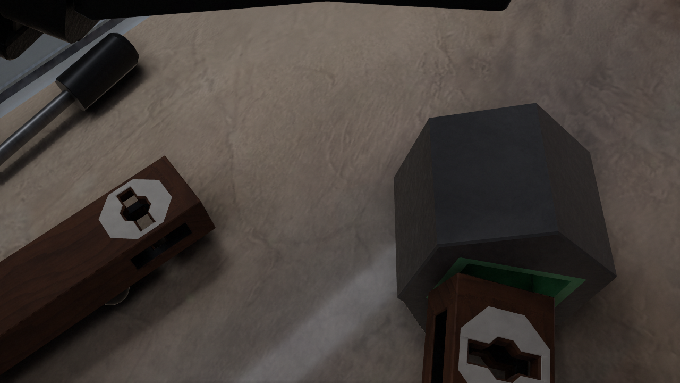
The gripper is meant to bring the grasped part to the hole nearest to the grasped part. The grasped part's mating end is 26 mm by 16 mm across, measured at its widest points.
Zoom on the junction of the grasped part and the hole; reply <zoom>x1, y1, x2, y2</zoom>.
<zoom>350, 120, 600, 370</zoom>
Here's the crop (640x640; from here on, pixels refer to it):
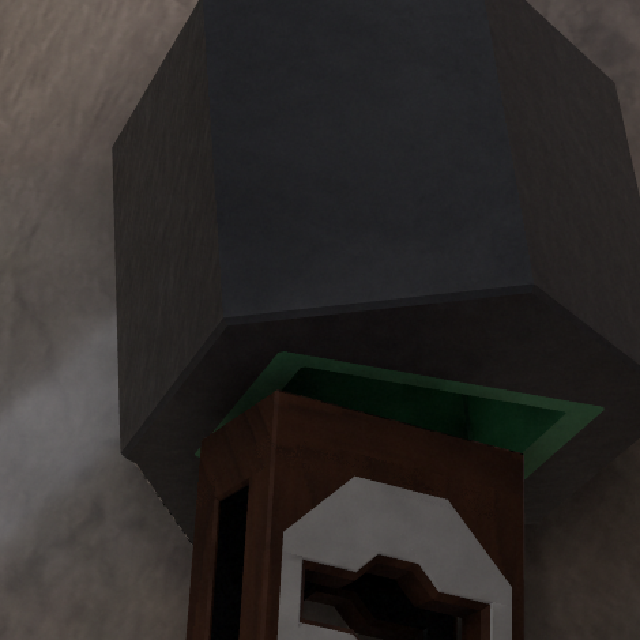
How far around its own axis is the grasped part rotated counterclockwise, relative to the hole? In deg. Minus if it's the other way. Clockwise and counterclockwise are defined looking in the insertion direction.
-4
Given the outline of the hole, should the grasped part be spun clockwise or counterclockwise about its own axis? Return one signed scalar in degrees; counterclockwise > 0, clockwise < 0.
4
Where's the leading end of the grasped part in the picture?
[359, 445]
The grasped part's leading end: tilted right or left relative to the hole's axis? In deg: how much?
right, 8°
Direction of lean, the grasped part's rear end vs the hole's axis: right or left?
left
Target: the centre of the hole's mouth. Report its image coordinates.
[394, 432]
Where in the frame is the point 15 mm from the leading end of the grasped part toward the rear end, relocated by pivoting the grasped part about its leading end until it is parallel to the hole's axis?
[375, 592]
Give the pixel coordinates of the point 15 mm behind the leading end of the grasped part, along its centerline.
[354, 599]
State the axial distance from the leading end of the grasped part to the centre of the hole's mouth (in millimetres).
4.0 mm
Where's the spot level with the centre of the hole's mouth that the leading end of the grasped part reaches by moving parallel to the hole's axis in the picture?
[356, 408]
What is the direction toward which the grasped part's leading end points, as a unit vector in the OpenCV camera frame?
[0.13, -0.88, 0.46]
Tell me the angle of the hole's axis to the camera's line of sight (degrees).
62°
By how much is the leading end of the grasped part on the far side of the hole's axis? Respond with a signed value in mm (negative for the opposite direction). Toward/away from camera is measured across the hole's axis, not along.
-5.5
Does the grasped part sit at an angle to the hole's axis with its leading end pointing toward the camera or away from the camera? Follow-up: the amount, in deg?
toward, 7°
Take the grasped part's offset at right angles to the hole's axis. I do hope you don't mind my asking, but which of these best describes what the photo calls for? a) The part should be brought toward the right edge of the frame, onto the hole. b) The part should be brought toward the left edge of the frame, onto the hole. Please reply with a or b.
a
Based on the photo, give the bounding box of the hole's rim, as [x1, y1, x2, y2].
[228, 366, 567, 492]
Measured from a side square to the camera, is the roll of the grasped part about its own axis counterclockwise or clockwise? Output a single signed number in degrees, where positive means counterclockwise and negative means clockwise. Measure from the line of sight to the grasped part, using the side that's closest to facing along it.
-29
